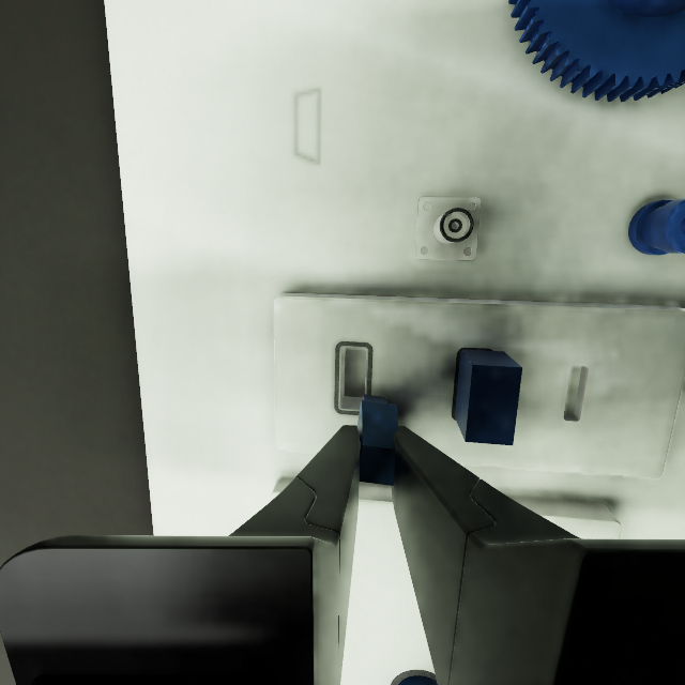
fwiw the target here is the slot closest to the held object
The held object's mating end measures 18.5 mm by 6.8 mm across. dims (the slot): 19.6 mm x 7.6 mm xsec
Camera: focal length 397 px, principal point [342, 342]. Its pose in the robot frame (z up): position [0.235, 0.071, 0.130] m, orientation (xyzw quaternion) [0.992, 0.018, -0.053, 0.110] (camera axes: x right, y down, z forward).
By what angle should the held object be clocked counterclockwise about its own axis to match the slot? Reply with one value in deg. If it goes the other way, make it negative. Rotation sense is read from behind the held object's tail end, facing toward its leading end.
7
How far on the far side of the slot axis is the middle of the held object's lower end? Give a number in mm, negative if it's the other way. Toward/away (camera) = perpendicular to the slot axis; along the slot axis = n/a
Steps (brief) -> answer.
Leading end at [369, 423], slot at [353, 379]
Gap along the axis ≈ 1.0 mm
Pushed straight in, it lands at [370, 422]
Its miss has a component of 39.5 px farther from the camera
Scale that way ≈ 3.07 px/mm
Offset = 39.5 / 3.07 = 12.9 mm
Answer: 12.9
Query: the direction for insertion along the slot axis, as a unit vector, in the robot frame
[0.00, 0.00, -1.00]
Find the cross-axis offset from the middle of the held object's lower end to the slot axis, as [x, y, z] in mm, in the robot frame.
[-5.7, 13.7, 0.0]
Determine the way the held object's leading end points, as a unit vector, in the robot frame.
[-0.12, -0.02, -0.99]
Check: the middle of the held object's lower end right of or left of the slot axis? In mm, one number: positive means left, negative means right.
-7.3
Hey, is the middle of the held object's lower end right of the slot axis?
yes
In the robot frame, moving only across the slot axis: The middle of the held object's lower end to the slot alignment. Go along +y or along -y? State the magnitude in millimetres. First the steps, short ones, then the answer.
Move right ≈ -7.3 mm, along [0.99, -0.13, 0.00]
Move farther from the camera ≈ -12.9 mm, along [-0.13, -0.99, 0.00]
y: -7.3 × -0.13 + -12.9 × -0.99 = 13.7 mm
Answer: +y, 13.7 mm
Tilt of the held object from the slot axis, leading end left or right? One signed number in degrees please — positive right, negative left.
-7
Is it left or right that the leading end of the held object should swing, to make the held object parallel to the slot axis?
right
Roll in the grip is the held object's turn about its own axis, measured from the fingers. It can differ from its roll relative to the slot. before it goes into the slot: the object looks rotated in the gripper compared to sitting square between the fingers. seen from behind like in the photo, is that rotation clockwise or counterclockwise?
clockwise
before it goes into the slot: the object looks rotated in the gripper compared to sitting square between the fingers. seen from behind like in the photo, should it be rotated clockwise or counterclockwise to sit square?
counterclockwise
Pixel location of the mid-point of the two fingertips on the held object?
[369, 444]
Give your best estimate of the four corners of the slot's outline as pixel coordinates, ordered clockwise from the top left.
[341, 347], [366, 348], [364, 410], [340, 408]
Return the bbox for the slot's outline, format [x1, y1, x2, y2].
[340, 347, 366, 410]
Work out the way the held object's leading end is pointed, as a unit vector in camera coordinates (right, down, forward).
[-0.01, -0.20, 0.98]
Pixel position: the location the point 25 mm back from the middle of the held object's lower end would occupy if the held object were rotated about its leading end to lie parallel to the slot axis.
[365, 466]
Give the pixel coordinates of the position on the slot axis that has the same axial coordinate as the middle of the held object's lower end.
[352, 380]
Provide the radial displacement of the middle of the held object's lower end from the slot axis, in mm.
14.8 mm
